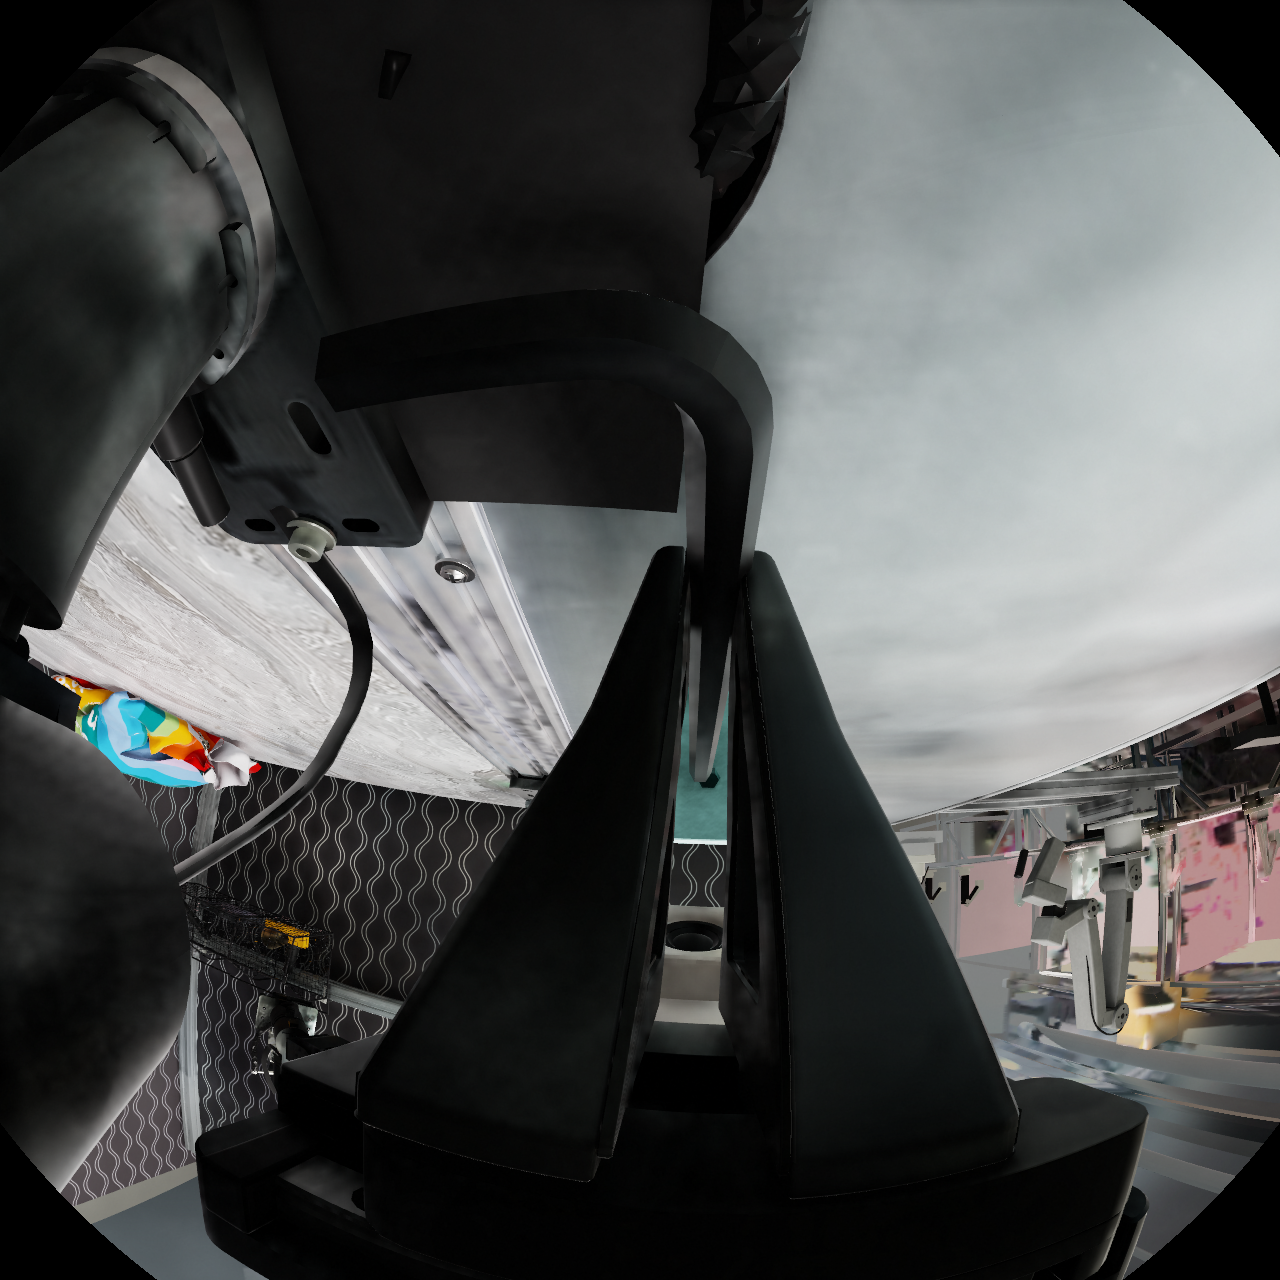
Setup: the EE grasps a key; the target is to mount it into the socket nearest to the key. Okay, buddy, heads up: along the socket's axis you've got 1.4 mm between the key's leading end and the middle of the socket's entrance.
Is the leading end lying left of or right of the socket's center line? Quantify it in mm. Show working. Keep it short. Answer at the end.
Leading end at (700, 772), socket at (708, 777)
Gap along the axis ≈ 1.4 mm
Pushed straight in, it lands at (700, 773)
Its miss has a component of 7.9 px left
Scale that way ≈ 2.43 px/mm
Offset = 7.9 / 2.43 = 3.3 mm
Final answer: left, 3.3 mm

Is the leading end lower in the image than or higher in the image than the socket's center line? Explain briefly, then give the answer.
Leading end at (700, 772), socket at (708, 777)
Gap along the axis ≈ 1.4 mm
Pushed straight in, it lands at (700, 773)
Its miss has a component of 4.8 px up in the image
Scale that way ≈ 2.37 px/mm
Offset = 4.8 / 2.37 = 2.0 mm
Final answer: higher

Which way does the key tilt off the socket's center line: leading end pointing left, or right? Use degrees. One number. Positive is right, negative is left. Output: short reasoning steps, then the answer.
Leading end at (700, 772)
50 mm back along its center line: (702, 744)
If it were straight, that would be at (693, 743)
The difference has a component of 8.9 px right
At about 3.09 px/mm, that's 8.9 / 3.09 = 2.9 mm
Its back end leans asin(2.9 / 50) = 3° that way, so its leading end points left
Final answer: -3

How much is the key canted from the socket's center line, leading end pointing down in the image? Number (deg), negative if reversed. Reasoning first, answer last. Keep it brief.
Leading end at (700, 772)
50 mm back along its center line: (702, 744)
If it were straight, that would be at (693, 743)
The difference has a component of 2.3 px down in the image
At about 2.99 px/mm, that's 2.3 / 2.99 = 0.8 mm
Its back end leans asin(0.8 / 50) = 1° that way, so its leading end points up in the image
Final answer: -1

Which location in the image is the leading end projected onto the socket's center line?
(708, 776)
